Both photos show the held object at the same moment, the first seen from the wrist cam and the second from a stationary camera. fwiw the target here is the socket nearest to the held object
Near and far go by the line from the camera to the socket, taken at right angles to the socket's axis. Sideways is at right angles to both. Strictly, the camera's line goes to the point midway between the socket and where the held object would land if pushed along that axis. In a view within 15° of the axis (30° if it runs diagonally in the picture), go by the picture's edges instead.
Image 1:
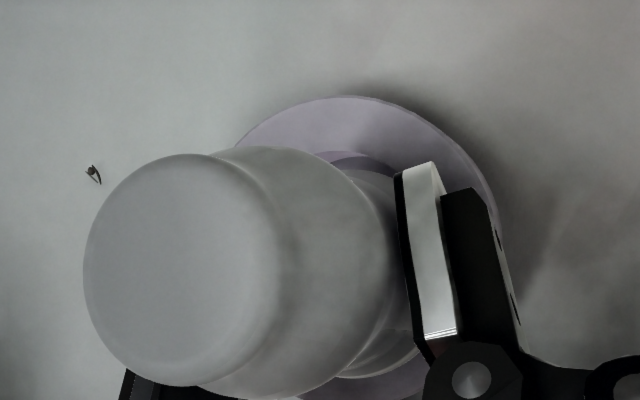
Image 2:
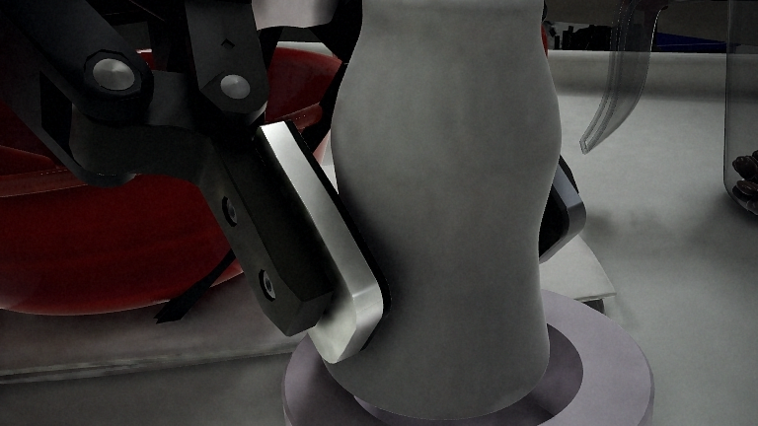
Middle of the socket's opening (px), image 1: (335, 251)
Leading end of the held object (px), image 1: (349, 271)
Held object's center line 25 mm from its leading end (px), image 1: (307, 270)
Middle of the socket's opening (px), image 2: (462, 362)
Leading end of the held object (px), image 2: (433, 340)
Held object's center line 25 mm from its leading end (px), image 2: (439, 229)
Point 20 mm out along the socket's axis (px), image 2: (459, 271)
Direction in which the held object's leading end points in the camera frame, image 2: [-0.01, 0.88, 0.47]
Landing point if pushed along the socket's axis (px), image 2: (434, 357)
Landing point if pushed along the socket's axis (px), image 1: (354, 269)
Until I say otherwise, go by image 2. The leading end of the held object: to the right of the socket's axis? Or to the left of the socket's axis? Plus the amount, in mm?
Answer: 6 mm left
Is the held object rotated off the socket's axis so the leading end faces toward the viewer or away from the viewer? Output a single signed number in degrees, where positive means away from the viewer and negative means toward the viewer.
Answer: 5
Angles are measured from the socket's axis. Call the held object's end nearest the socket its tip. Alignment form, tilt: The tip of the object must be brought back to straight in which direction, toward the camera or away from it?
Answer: The tip must be brought back 5° toward the camera.
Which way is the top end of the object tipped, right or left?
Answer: It's tipped right.
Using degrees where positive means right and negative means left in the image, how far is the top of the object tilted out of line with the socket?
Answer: 5°
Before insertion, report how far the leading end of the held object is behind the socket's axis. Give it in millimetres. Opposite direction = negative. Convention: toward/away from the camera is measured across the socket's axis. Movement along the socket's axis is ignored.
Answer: 2
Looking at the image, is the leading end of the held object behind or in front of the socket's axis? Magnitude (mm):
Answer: 2 mm behind
